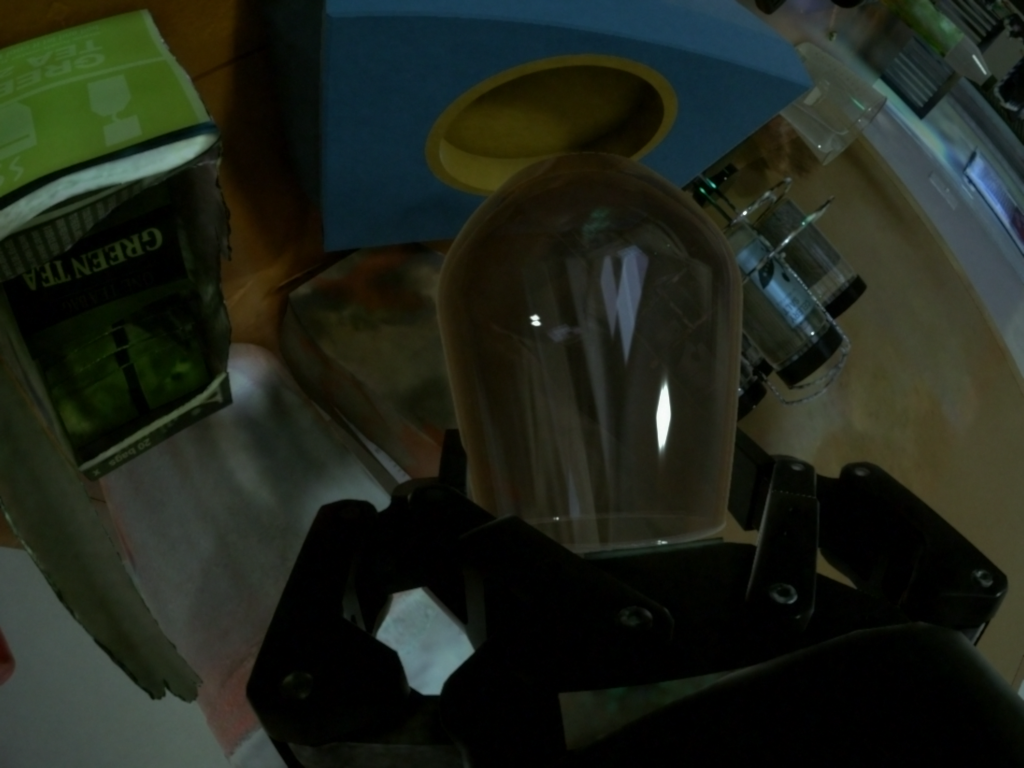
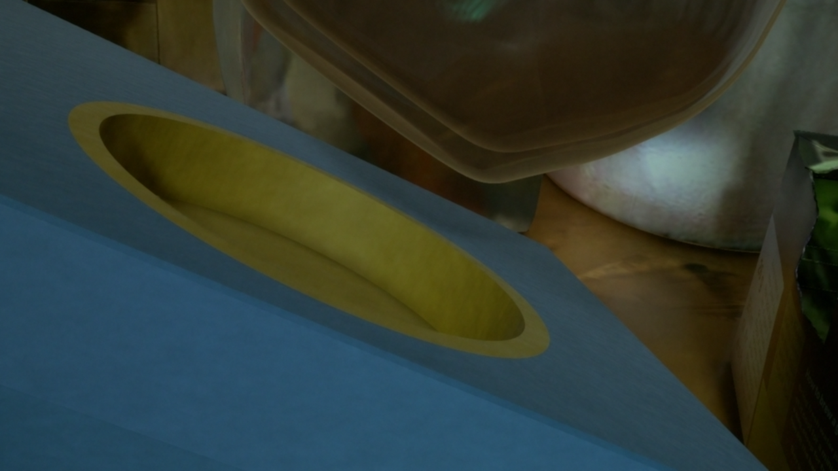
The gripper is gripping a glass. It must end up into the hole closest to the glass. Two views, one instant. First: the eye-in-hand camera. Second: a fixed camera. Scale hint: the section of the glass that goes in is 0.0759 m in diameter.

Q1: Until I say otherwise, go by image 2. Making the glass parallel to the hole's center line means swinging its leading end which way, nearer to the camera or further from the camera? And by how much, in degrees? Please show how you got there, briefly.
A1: If it were straight, the glass would be seen about 85° from end-on
It's seen about 87° from end-on
Its tail end leans 87 - 85 = 2° further from the camera, so its leading end points nearer to the camera
=> Further, 2 deg

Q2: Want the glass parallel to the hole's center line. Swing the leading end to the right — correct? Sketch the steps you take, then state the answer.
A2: Leading end at [363, 96]
10 mm back along its center line: [399, 47]
If it were straight, that would be at [390, 42]
The difference has a component of 10.5 px to the right
At about 6.08 px/mm, that's 10.5 / 6.08 = 1.7 mm
Its tail end leans asin(1.7 / 10) = 10° that way, so its leading end points to the left
=> Yes
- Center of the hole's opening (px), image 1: [554, 138]
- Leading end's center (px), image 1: [579, 192]
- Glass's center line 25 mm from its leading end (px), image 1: [586, 260]
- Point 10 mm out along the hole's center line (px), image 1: [561, 162]
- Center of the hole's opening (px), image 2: [323, 218]
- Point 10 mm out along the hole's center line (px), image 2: [348, 167]
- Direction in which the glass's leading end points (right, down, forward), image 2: [-0.60, 0.79, 0.14]
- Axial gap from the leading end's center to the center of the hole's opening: 22.2 mm
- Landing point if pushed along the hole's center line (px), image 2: [306, 212]
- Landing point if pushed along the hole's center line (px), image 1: [563, 137]

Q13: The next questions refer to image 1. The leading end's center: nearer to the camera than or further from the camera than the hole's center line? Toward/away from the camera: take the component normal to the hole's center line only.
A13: Further

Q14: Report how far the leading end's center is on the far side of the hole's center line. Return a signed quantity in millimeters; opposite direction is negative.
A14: 1.0
